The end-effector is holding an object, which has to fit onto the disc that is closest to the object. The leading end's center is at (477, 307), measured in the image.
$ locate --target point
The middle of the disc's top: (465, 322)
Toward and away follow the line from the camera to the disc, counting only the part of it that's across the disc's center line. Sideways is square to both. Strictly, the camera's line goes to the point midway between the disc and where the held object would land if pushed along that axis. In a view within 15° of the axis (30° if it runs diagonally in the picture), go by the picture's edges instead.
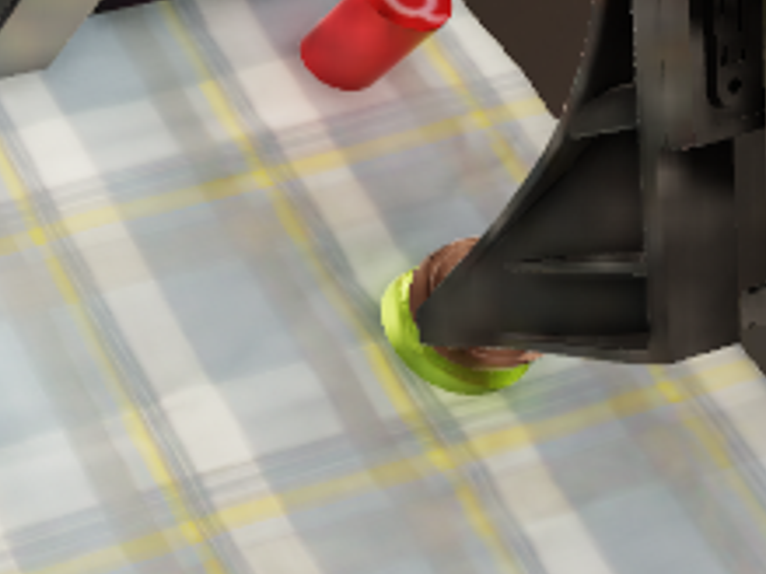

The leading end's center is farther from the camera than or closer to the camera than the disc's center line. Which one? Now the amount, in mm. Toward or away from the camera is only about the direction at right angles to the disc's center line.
farther, 1.9 mm
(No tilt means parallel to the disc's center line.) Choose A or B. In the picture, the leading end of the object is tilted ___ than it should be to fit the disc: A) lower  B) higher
B
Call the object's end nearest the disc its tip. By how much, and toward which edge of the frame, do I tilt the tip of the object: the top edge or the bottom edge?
8° toward the bottom edge
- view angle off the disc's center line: 52°
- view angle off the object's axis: 51°
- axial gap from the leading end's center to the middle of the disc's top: 4.5 mm
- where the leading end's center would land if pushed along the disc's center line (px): (463, 314)
